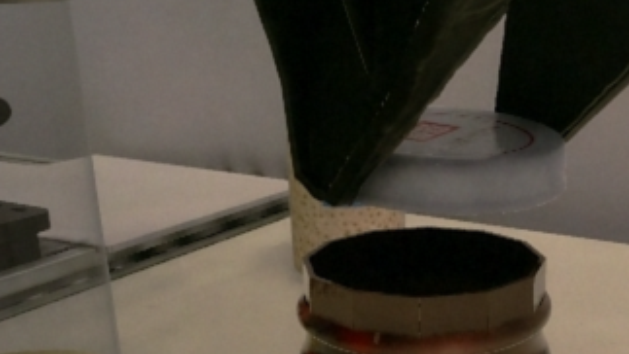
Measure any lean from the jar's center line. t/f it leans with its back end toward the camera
true
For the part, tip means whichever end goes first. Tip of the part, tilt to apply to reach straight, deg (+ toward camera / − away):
3°
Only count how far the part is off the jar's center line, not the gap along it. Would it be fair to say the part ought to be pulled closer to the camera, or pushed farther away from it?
pulled
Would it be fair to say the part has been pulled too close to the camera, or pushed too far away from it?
pushed
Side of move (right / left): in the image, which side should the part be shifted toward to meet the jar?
Left
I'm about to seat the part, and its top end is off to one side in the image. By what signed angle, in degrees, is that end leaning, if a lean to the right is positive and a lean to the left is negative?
3°
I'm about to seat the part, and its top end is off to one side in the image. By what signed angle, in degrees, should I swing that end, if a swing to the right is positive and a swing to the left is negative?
-3°
